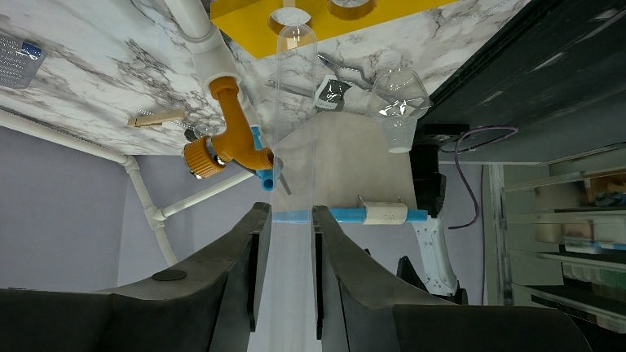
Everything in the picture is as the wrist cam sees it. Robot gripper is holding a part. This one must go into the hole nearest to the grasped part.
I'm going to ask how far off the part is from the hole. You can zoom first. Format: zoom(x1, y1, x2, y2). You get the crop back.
zoom(210, 0, 410, 200)
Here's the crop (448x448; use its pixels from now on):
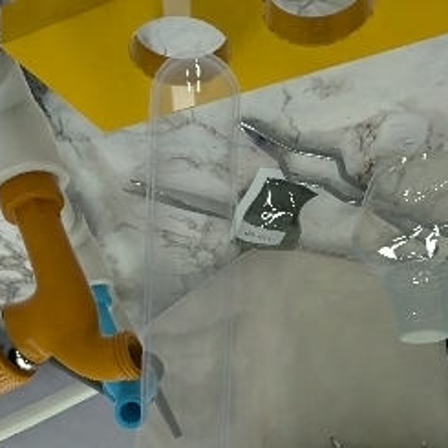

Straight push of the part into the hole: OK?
No. Swing the part's rear end 13° closer to the camera, pivoting on its leading end. Move the part 3.6 mm left and 4.6 mm farther from the camera. Then slide it straight in.

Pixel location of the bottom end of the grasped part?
(197, 54)

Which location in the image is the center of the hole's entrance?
(180, 53)

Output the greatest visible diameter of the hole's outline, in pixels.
99 px

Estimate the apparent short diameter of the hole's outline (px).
67 px

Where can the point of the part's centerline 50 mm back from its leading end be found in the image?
(189, 289)

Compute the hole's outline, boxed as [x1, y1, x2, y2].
[130, 17, 229, 84]

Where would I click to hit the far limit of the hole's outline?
(180, 85)

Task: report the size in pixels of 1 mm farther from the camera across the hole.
3.0

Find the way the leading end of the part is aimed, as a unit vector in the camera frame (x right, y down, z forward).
[0.04, -1.00, -0.07]

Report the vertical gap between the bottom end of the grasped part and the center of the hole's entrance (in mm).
3.4 mm

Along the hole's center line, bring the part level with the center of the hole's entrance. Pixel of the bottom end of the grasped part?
(197, 40)

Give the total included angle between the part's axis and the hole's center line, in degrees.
13°
